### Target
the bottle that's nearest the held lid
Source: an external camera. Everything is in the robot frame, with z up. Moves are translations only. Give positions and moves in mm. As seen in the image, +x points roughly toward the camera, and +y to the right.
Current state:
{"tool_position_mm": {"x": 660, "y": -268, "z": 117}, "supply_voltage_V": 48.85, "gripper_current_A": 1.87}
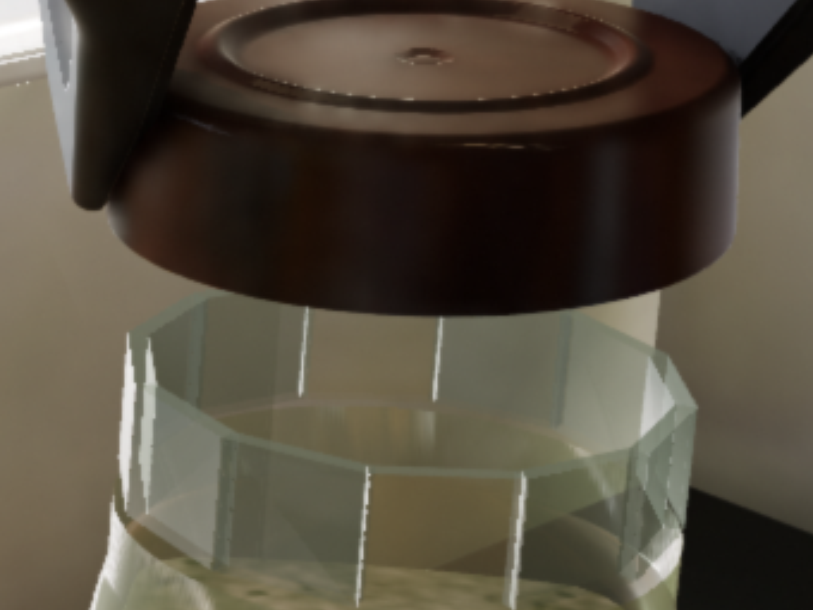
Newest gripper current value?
1.87 A

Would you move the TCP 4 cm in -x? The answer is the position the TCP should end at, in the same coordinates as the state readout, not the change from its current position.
{"x": 620, "y": -268, "z": 117}

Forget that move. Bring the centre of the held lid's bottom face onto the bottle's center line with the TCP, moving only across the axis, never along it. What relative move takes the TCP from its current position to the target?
{"x": 14, "y": 2, "z": 0}
